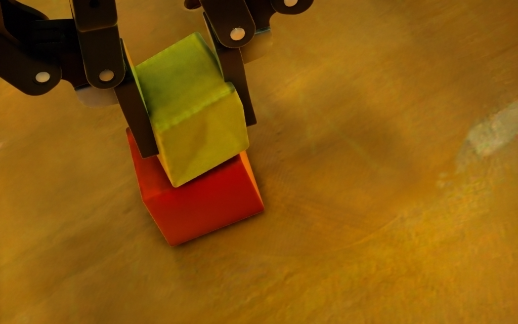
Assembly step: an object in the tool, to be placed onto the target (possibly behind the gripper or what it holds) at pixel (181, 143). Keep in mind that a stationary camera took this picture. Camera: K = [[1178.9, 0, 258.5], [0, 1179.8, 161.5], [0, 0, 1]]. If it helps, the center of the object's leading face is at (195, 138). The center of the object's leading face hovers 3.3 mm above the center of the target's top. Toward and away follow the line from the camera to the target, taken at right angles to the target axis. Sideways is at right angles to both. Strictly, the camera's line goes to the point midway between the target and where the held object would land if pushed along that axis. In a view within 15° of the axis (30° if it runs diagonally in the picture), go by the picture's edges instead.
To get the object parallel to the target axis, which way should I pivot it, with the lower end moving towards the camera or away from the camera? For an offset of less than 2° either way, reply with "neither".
neither
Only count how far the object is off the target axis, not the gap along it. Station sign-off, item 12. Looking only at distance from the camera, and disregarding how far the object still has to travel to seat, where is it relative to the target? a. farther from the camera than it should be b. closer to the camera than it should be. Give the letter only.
b
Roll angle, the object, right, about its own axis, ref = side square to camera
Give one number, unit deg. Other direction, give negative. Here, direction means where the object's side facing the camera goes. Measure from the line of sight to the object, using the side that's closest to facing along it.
3.2
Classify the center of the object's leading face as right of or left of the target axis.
Right
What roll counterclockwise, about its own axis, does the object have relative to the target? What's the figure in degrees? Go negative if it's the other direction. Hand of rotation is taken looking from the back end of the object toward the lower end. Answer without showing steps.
8.9
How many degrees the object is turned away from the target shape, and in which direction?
8.9° counterclockwise
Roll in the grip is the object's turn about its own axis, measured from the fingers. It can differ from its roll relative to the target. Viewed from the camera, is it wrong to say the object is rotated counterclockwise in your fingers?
No
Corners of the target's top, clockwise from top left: (122, 127), (218, 89), (244, 161), (141, 201)
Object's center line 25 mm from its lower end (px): (172, 90)
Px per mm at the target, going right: 2.9
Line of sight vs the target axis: 44.3°
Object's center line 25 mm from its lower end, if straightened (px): (172, 91)
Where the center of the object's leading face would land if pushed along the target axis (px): (198, 144)
